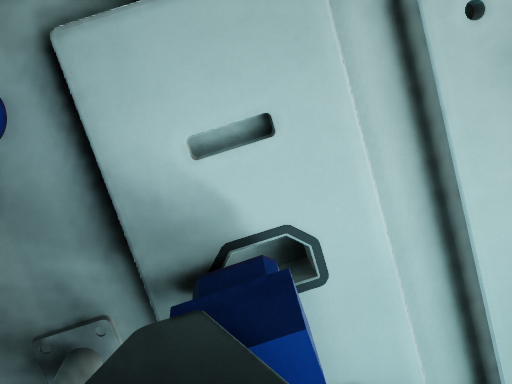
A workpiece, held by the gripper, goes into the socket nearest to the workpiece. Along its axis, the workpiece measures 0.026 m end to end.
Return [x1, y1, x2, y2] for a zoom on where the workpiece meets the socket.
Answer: [140, 144, 380, 384]
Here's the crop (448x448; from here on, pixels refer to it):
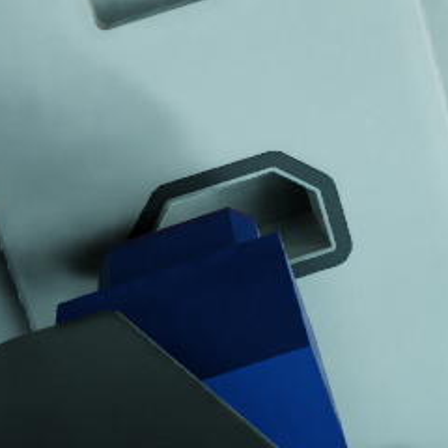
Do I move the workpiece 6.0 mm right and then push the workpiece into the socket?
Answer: Not yet. Swing the workpiece's rear end 11° closer to the camera, pivoting on its leading end. Then make that move, and slide it straight in.
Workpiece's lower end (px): (181, 257)
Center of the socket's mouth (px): (235, 231)
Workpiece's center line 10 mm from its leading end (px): (188, 317)
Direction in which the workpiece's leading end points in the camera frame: [-0.09, -0.40, 0.91]
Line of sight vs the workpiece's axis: 33°
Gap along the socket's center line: 4.5 mm
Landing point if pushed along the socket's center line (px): (180, 241)
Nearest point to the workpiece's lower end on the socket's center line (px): (239, 246)
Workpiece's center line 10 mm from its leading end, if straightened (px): (185, 299)
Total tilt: 11°
